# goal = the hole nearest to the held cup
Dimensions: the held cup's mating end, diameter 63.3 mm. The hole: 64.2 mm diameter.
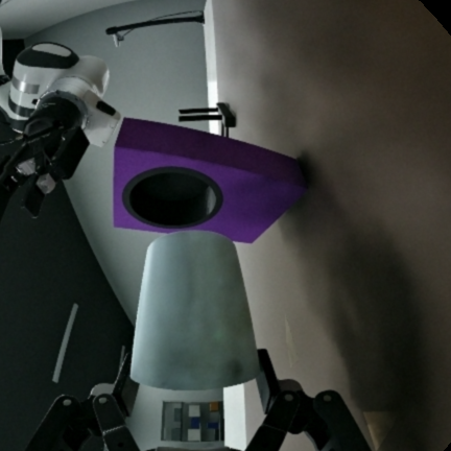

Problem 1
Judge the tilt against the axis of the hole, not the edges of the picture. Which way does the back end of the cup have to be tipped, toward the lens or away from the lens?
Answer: Toward the lens
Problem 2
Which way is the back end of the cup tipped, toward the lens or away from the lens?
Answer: Away from the lens
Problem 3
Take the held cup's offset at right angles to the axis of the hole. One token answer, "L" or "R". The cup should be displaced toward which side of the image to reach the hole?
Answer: L
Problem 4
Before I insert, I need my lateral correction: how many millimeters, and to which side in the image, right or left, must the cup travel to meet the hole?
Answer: 13.5 mm, left
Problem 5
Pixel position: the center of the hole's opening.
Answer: (172, 203)
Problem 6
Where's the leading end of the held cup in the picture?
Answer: (191, 245)
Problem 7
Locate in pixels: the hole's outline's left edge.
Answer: (130, 203)
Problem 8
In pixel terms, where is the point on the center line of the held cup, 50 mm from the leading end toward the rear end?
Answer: (193, 322)
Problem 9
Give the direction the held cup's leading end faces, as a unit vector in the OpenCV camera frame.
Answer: [-0.02, -0.92, 0.39]
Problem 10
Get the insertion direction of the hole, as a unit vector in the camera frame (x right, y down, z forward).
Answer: [-0.01, -0.88, 0.47]
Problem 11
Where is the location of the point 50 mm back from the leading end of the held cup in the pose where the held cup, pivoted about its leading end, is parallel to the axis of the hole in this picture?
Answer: (193, 321)
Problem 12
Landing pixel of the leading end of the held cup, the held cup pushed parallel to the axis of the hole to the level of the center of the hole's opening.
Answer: (190, 202)
